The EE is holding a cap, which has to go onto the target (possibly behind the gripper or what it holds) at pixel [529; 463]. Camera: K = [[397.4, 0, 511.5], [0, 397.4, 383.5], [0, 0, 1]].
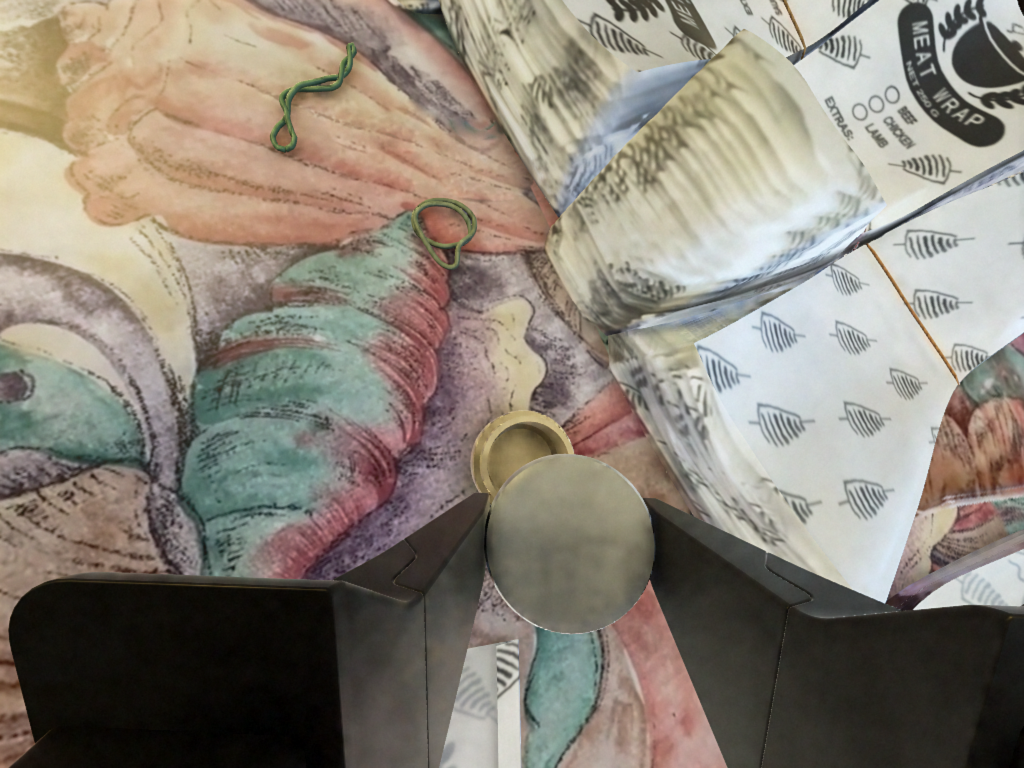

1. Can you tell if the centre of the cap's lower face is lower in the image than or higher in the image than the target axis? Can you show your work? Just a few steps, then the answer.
Leading end at [565, 534], target at [529, 463]
Gap along the axis ≈ 40.3 mm
Pushed straight on, it lands at [530, 510]
Its miss has a component of 46.5 px down in the image
Scale that way ≈ 2.95 px/mm
Offset = 46.5 / 2.95 = 15.8 mm
Answer: Lower
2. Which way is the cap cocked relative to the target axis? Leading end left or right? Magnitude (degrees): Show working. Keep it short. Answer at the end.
Leading end at [565, 534]
10 mm back along its center line: [570, 544]
If it were straight, that would be at [579, 544]
The difference has a component of 8.4 px left
At about 4.32 px/mm, that's 8.4 / 4.32 = 1.9 mm
Its rear end leans asin(1.9 / 10) = 11° that way, so its leading end points right
Answer: 11° right
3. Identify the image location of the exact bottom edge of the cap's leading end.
[567, 621]
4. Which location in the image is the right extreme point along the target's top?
[575, 463]
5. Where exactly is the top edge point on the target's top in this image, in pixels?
[528, 415]
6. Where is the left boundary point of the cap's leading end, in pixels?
[486, 534]
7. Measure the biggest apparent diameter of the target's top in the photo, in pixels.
98
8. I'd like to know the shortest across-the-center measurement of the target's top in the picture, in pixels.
93
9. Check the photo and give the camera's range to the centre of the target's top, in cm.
14.3 cm
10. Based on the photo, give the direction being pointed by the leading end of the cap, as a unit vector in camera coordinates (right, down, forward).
[0.02, 0.17, 0.99]
